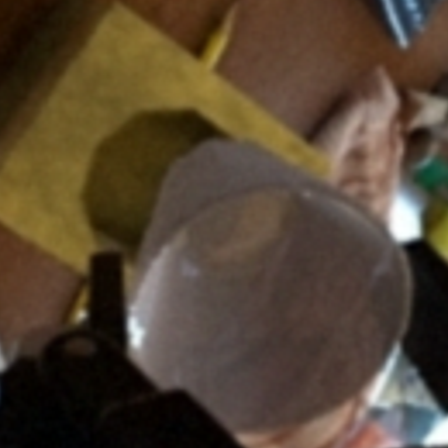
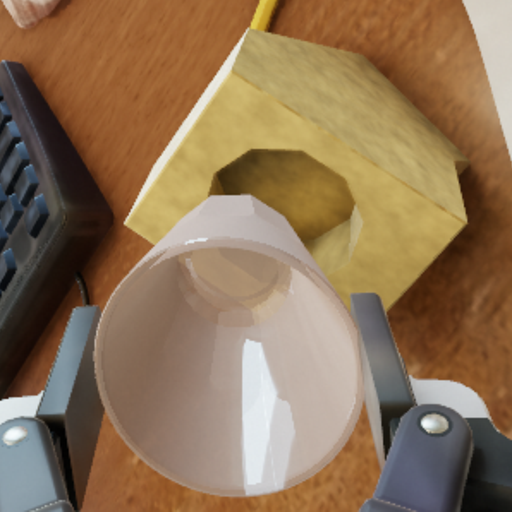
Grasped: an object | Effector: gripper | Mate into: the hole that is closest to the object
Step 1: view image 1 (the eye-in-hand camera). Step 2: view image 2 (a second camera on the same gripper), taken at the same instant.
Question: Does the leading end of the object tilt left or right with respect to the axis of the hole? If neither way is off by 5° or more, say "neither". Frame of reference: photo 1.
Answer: Right

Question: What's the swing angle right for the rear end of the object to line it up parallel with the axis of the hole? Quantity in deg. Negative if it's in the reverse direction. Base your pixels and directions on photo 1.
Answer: 8

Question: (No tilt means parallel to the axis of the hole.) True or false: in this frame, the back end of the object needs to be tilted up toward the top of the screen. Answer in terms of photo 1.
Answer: True

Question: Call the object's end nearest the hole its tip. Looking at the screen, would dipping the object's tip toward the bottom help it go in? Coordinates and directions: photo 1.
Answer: Yes

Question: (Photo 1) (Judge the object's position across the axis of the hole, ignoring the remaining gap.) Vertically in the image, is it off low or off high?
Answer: High

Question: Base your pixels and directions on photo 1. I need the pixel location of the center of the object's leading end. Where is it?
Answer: (225, 200)

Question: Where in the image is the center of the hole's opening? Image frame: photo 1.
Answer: (166, 192)

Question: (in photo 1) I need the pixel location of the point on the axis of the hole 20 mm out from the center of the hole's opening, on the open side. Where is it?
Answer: (185, 212)

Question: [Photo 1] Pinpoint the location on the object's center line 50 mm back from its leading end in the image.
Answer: (265, 303)

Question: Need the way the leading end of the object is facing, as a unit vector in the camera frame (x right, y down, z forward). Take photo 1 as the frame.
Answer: [-0.03, -0.42, 0.91]

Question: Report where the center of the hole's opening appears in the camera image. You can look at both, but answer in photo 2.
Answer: (280, 218)

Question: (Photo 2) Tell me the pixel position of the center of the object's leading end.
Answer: (234, 251)

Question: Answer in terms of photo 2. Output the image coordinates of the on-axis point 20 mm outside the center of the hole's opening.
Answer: (273, 258)

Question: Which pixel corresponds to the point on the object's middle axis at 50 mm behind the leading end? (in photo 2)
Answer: (228, 351)

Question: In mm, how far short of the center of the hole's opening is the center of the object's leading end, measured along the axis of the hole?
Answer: 16 mm

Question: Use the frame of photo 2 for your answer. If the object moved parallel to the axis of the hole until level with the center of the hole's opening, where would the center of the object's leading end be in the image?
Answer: (242, 220)

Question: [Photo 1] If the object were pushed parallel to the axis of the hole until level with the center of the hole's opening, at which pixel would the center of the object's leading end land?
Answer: (207, 185)

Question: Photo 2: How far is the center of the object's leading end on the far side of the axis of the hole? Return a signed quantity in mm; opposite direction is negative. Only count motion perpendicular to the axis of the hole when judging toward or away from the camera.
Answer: 4

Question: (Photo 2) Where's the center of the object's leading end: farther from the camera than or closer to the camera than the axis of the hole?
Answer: Farther
